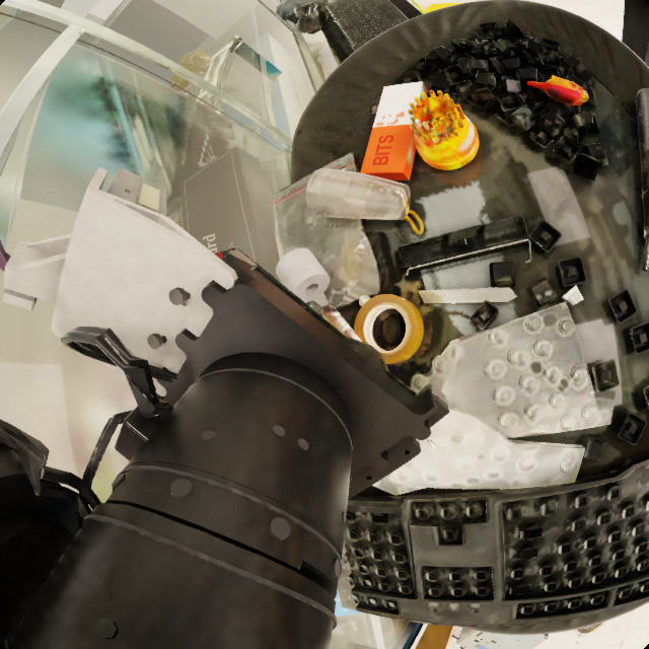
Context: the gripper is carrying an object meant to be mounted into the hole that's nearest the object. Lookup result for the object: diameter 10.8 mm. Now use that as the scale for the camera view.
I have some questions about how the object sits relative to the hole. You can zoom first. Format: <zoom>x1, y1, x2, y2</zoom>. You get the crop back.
<zoom>260, 230, 370, 340</zoom>
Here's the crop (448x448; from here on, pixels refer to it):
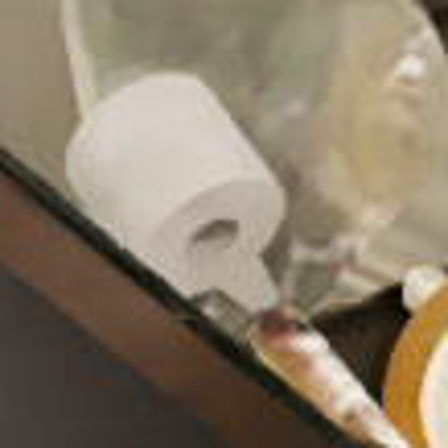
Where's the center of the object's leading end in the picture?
(269, 322)
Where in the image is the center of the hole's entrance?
(210, 241)
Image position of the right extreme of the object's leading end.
(291, 305)
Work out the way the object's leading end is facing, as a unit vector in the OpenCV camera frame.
[-0.55, -0.72, 0.42]
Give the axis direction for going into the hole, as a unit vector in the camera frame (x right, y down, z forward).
[-0.50, -0.76, 0.41]
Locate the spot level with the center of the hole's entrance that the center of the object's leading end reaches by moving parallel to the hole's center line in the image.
(201, 221)
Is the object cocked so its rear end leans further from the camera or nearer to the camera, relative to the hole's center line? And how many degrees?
Nearer, 1 degree
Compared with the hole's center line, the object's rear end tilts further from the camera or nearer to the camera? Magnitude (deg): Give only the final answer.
Nearer, 1 degree
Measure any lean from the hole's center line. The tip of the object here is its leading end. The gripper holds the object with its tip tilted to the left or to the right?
The tip is tilted to the left.
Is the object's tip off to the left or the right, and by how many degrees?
The left, 4°
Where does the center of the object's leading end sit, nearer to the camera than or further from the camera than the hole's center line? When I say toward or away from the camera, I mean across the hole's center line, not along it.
Nearer
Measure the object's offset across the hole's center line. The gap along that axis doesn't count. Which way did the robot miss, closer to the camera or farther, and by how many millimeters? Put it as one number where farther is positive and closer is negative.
-7.4 mm
